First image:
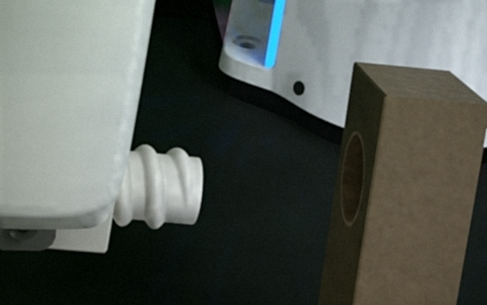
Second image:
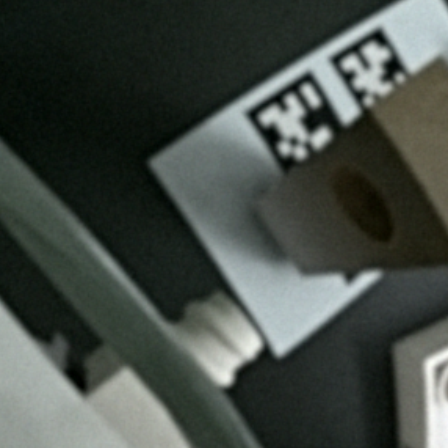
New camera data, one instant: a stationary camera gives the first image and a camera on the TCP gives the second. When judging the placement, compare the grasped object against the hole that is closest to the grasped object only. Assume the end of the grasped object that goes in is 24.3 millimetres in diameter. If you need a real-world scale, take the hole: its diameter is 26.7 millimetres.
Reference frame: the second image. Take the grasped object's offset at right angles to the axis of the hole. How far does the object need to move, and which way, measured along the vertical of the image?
4 mm toward the top
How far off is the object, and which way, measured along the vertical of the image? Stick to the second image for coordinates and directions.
4 mm toward the bottom
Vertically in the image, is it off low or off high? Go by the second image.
Low
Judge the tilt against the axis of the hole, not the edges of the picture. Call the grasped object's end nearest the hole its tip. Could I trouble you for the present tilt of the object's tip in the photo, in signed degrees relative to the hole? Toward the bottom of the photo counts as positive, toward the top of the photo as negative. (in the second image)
-2.8°
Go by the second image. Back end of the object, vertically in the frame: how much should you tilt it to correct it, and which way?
2.8°, up
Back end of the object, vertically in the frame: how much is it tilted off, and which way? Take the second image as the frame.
2.8°, down
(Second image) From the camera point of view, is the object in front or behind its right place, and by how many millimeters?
Behind, 7 mm
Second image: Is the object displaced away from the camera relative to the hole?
Yes
